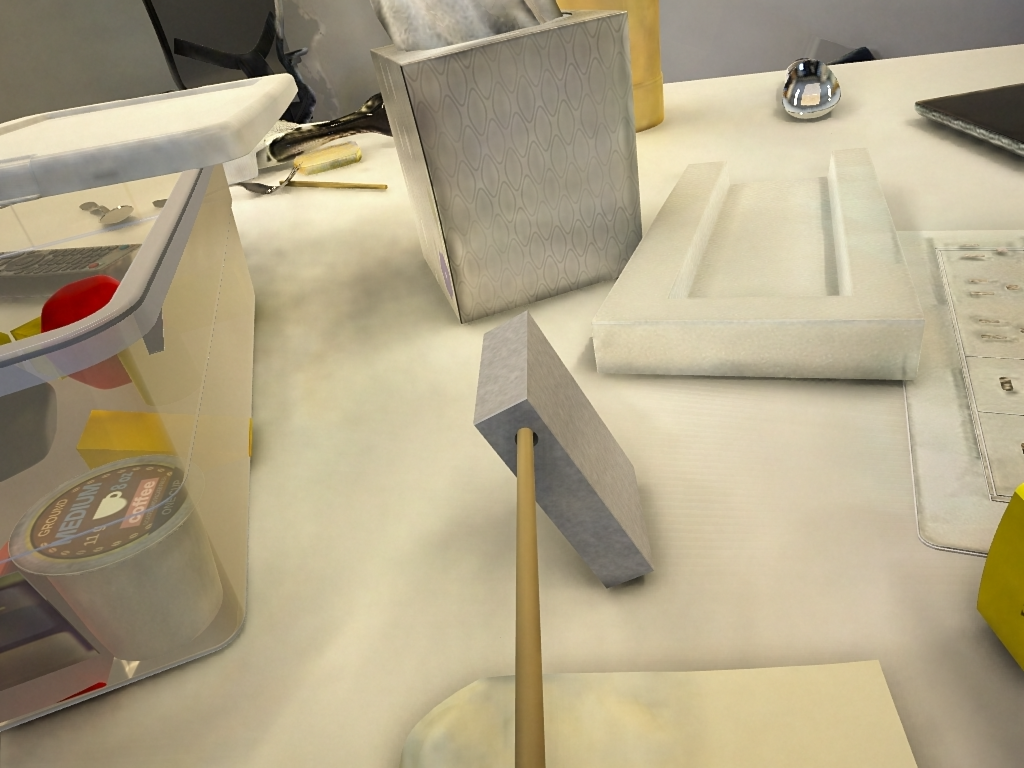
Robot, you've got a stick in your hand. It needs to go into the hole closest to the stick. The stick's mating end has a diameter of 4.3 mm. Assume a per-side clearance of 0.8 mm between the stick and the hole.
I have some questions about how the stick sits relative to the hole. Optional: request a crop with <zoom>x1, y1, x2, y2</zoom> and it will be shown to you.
<zoom>460, 360, 620, 520</zoom>
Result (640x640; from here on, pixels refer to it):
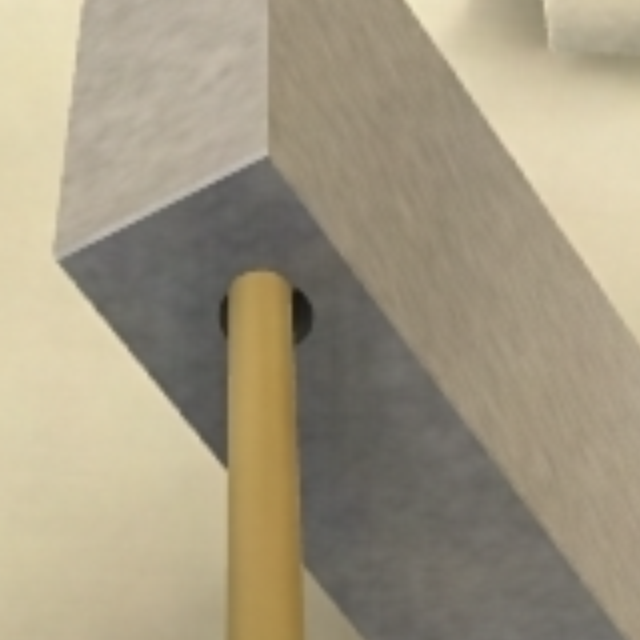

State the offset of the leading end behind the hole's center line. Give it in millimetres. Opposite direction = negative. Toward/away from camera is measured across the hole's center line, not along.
-4

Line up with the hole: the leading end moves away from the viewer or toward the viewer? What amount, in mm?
4 mm away

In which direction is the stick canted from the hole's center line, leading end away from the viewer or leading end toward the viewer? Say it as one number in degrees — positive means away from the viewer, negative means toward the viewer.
-10

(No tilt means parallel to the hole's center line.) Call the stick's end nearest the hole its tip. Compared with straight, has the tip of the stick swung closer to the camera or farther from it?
closer

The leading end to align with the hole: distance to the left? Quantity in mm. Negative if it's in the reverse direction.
0

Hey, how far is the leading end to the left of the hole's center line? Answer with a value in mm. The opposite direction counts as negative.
0
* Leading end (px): [260, 289]
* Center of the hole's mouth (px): [265, 316]
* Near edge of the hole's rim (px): [266, 278]
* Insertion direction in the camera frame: [0.02, -0.55, 0.83]
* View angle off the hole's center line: 38°
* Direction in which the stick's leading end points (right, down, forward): [0.00, -0.68, 0.73]
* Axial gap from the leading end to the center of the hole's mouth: 3 mm
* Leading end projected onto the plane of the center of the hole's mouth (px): [260, 260]
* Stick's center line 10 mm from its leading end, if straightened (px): [259, 395]
